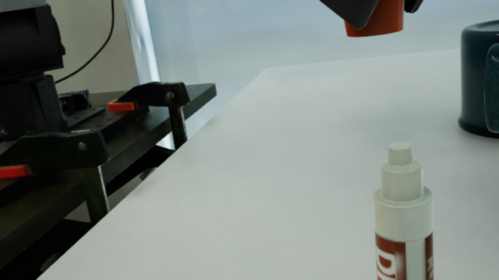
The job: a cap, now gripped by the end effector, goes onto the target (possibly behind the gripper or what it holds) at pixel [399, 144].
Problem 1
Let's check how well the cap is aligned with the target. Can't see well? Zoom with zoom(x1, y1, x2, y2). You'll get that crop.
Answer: zoom(269, 0, 499, 230)
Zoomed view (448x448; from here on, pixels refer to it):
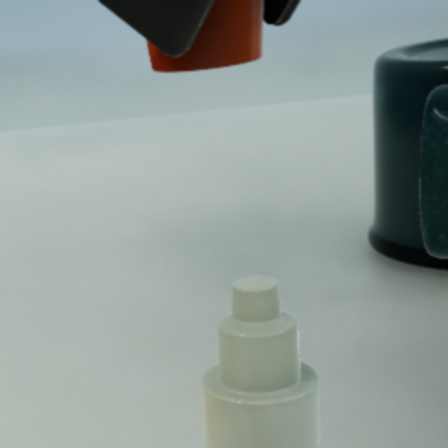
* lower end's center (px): (206, 64)
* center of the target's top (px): (255, 281)
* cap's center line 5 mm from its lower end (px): (203, 27)
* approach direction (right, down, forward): [0.14, 0.95, 0.29]
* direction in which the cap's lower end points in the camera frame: [0.14, 0.95, 0.27]
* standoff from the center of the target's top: 32.5 mm
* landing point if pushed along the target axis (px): (221, 282)
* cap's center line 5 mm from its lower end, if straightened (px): (204, 27)
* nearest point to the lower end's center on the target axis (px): (242, 60)
